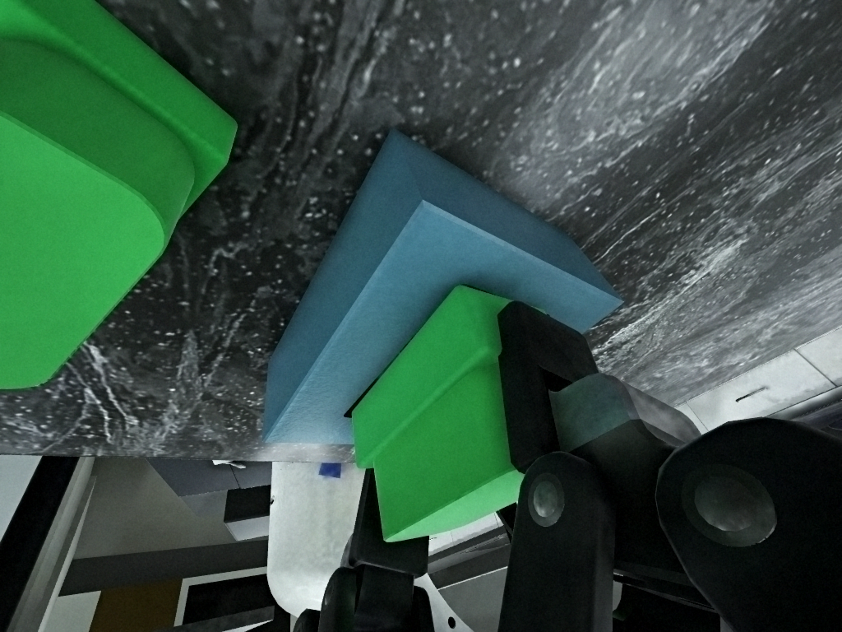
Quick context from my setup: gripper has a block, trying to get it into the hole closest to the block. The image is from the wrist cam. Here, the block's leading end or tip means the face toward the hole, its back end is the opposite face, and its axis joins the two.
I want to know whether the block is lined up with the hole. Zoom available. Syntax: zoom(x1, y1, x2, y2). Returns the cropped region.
zoom(260, 210, 640, 590)
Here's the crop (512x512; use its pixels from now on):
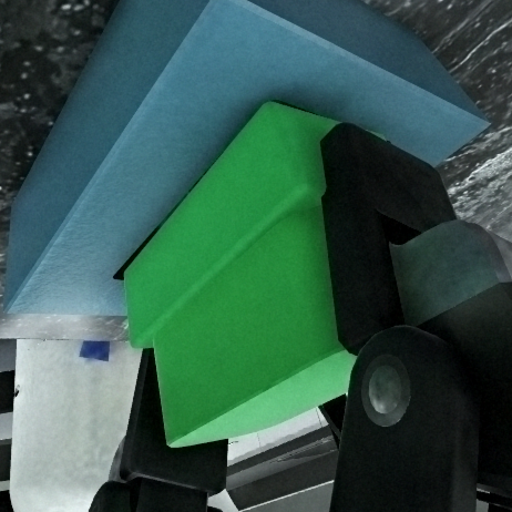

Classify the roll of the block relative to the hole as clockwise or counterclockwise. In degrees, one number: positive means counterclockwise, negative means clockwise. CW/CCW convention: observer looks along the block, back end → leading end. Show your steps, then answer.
Across its leading end, its midline runs from (179, 203) to (292, 217)
Matched to the hole, that would run from (181, 201) to (290, 219)
So it's rolled about 3° counterclockwise
Answer: 3

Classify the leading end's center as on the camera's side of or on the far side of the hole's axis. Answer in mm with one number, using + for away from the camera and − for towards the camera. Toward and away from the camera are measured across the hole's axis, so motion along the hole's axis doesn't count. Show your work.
Leading end at (240, 211), hole at (240, 216)
Gap along the axis ≈ 0.7 mm
Pushed straight in, it lands at (239, 208)
Its miss has a component of 8.5 px towards the camera
Scale that way ≈ 2.22 px/mm
Offset = 8.5 / 2.22 = 3.8 mm
Answer: -3.8

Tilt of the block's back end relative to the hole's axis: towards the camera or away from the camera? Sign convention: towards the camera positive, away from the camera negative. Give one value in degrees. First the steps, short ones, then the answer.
If it were straight, the block would be seen about 60° from end-on
It's seen about 61° from end-on
Its back end leans 61 - 60 = 1° away from the camera, so its leading end points towards the camera
Answer: -1

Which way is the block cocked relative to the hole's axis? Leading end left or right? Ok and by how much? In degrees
0°

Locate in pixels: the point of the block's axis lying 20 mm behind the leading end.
(266, 295)

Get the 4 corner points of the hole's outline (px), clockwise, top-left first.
(271, 97), (394, 143), (222, 286), (110, 279)

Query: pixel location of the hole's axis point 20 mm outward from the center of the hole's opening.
(264, 298)

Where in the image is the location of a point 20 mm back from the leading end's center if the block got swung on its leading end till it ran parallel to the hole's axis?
(265, 295)
